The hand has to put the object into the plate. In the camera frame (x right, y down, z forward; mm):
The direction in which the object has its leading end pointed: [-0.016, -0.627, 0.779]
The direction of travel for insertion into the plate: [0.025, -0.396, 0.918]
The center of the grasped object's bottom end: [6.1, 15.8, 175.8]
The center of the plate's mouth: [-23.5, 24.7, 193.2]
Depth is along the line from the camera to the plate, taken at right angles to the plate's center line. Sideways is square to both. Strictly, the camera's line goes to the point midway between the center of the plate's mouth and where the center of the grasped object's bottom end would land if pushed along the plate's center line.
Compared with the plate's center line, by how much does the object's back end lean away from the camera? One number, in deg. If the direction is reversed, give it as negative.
15
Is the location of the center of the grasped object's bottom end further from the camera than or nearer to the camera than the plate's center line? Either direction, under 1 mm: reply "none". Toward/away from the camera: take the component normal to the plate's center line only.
Nearer
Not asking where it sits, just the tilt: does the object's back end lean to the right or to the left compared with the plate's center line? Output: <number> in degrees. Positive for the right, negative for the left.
4
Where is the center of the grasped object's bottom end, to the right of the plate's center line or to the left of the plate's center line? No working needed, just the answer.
Right
